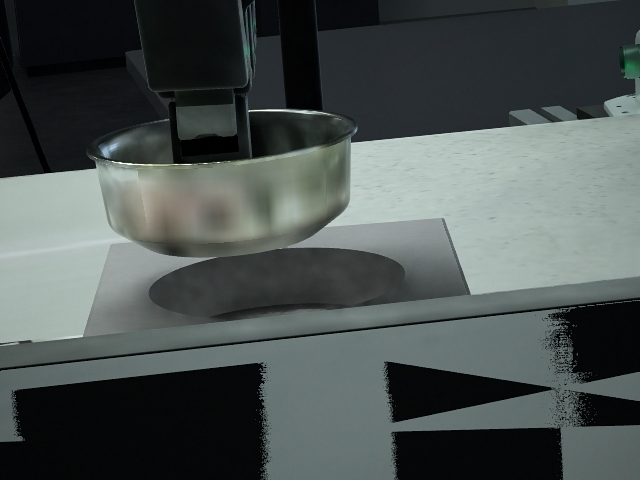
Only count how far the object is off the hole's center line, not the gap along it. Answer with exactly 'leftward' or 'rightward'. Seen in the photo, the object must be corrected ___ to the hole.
rightward
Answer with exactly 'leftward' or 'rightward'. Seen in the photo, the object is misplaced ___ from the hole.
leftward
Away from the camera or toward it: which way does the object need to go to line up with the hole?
toward
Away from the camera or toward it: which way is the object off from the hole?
away
